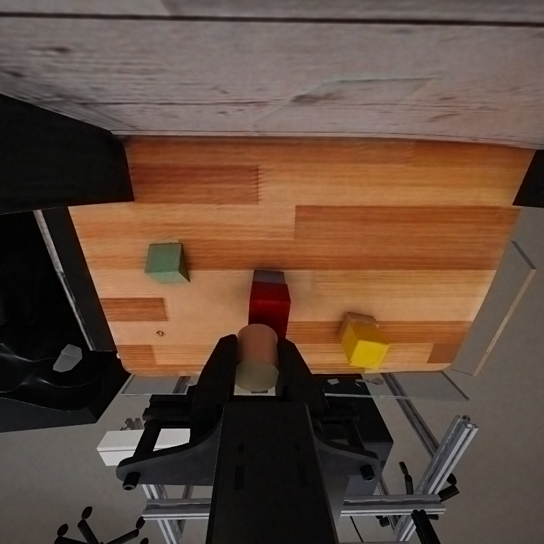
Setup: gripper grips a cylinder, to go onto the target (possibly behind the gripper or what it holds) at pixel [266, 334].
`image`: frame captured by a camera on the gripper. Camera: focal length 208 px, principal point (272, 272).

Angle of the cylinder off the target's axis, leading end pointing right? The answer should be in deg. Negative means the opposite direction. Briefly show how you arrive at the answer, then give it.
Leading end at (256, 338)
30 mm back along its center line: (253, 376)
If it were straight, that would be at (254, 373)
The difference has a component of 0.8 px left
At about 1.71 px/mm, that's 0.8 / 1.71 = 0.5 mm
Its tail end leans asin(0.5 / 30) = 1° that way, so its leading end points right
=> 1
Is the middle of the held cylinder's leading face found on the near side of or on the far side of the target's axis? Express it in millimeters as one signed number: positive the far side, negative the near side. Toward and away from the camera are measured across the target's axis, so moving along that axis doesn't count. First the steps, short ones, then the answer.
Leading end at (256, 338), target at (266, 334)
Gap along the axis ≈ 8.0 mm
Pushed straight on, it lands at (257, 331)
Its miss has a component of 3.5 px to the near side
Scale that way ≈ 1.07 px/mm
Offset = 3.5 / 1.07 = 3.3 mm
=> -3.3
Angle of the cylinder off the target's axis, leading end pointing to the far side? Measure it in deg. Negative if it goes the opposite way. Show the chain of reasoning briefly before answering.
If it were straight, the cylinder would be seen about 41° from end-on
It's seen about 46° from end-on
Its tail end leans 46 - 41 = 5° to the far side, so its leading end points to the near side
=> -5
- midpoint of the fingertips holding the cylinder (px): (256, 348)
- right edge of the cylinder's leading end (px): (277, 339)
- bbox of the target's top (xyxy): [245, 299, 291, 365]
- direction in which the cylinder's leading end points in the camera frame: [0.00, -0.47, 0.88]
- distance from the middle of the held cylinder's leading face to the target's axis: 7.8 mm
